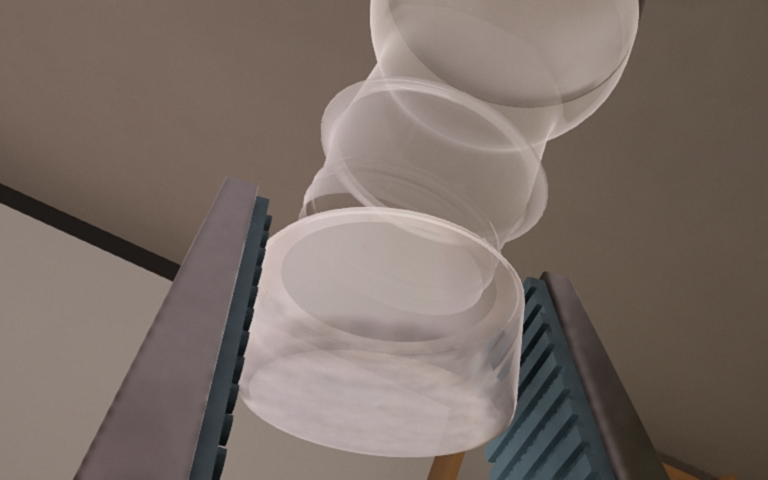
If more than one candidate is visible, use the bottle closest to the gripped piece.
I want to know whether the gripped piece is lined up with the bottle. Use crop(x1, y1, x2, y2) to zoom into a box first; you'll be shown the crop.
crop(140, 70, 550, 480)
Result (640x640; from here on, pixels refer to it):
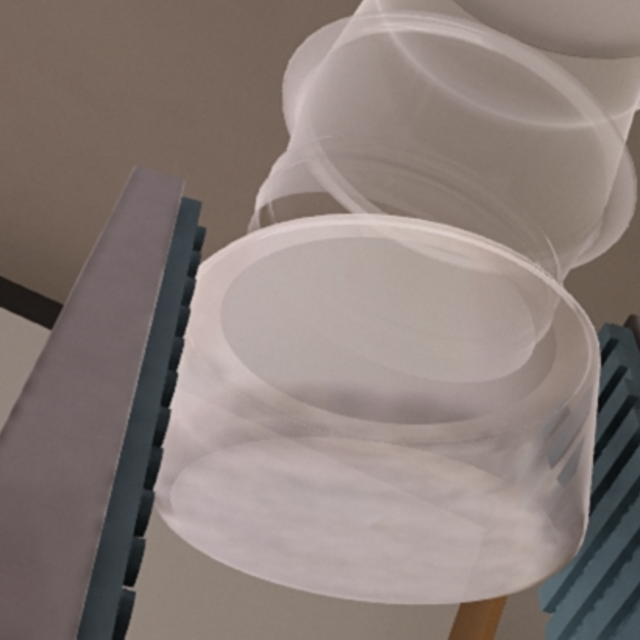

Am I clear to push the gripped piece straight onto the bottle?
Not yet. Tilt the gripped piece's back end 13.9° to the left and 7.1° away from the viewer, pivoting on its leading end. Move the gripped piece 1.9 mm to the left. Then slide it straight on.

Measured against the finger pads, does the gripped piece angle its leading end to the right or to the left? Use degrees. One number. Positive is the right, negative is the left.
+1.1

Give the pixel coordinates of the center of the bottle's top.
(397, 272)

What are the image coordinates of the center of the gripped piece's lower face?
(386, 342)

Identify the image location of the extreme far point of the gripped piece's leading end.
(349, 434)

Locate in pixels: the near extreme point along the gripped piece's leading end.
(437, 215)

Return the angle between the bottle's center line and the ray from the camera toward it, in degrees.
59.7°

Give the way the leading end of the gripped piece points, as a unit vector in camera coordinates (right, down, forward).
[0.11, -0.80, 0.60]

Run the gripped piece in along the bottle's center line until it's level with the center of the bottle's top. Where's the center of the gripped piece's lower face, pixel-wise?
(414, 279)
